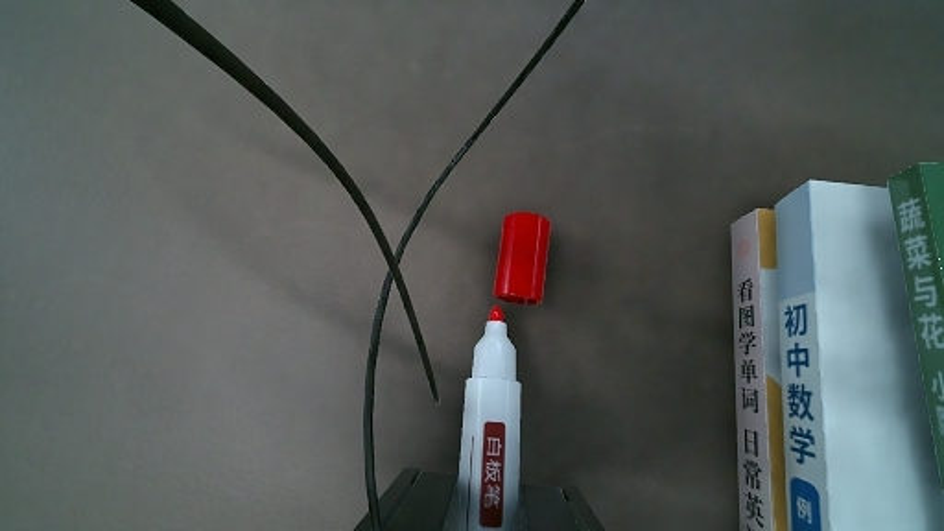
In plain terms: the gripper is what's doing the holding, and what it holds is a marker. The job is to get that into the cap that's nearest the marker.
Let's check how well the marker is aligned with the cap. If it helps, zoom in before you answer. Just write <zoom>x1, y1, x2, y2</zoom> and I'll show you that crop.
<zoom>370, 210, 560, 400</zoom>
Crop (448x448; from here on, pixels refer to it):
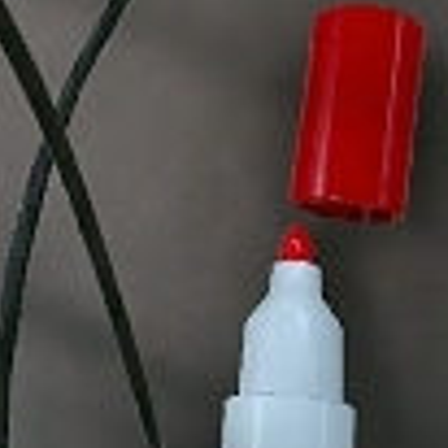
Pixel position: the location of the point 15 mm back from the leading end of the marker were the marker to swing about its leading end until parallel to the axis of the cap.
(283,335)
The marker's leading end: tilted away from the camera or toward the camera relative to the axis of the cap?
away
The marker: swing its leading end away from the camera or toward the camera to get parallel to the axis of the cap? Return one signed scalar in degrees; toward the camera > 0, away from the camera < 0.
11
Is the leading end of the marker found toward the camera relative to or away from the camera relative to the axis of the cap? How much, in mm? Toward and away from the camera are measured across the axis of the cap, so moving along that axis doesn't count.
Unclear from this view: probably between 17 mm toward and 1 mm toward. I'd look again from closer, or from another side.
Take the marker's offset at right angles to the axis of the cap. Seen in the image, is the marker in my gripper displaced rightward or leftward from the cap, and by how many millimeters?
Leftward, 6 mm
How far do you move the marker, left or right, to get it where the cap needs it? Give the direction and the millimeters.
6 mm right
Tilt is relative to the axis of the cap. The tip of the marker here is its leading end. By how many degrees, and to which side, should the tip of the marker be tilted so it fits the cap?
5° to the right
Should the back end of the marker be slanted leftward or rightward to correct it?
It should be slanted leftward.
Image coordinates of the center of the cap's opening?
(345,212)
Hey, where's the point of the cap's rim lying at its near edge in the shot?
(348,204)
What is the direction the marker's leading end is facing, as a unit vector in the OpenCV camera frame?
[0.07, -0.91, 0.42]
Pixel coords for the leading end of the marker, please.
(298,227)
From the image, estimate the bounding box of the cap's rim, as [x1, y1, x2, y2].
[298, 201, 394, 221]
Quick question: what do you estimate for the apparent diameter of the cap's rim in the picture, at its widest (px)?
96
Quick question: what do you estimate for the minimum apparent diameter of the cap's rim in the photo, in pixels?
16
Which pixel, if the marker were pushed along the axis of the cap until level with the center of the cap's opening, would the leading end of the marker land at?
(301,201)
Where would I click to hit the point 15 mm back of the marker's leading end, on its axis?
(293,333)
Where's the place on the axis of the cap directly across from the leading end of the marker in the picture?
(342,236)
